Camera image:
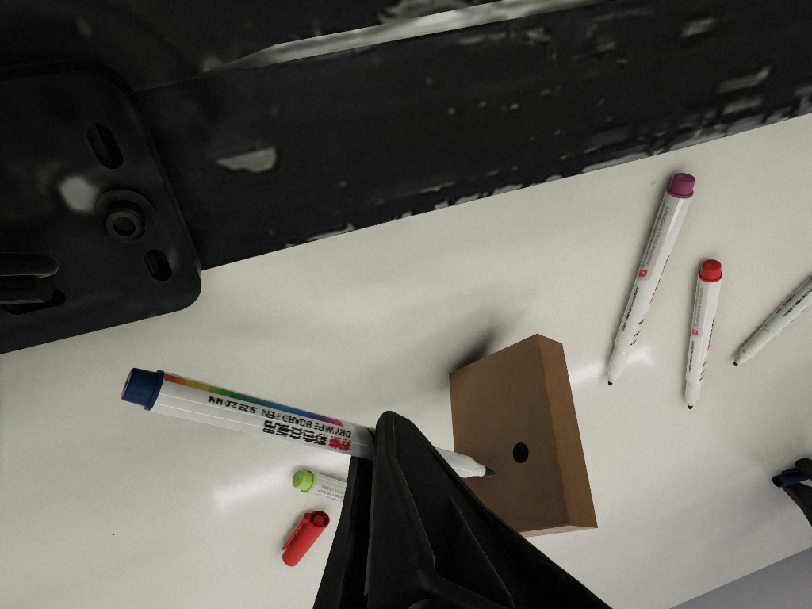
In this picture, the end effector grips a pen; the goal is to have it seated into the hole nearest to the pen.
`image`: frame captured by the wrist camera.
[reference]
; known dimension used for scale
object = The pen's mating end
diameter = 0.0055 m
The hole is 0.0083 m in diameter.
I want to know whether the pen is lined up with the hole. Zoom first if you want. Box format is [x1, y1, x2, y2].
[430, 420, 550, 540]
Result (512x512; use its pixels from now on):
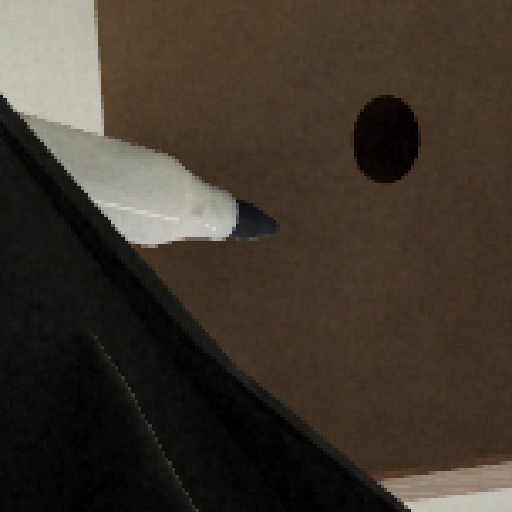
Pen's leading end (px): (275, 228)
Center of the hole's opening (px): (385, 139)
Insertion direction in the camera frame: [0.78, 0.29, 0.56]
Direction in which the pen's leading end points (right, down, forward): [0.80, 0.34, 0.50]
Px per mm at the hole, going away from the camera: 8.1
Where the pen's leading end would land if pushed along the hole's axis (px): (377, 245)

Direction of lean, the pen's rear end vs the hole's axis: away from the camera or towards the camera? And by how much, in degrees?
3° away

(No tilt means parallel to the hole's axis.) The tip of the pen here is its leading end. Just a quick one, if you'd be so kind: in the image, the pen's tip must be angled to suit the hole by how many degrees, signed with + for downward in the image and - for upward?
-3°

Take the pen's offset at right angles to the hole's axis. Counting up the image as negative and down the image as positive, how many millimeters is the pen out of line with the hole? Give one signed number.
+9.8 mm
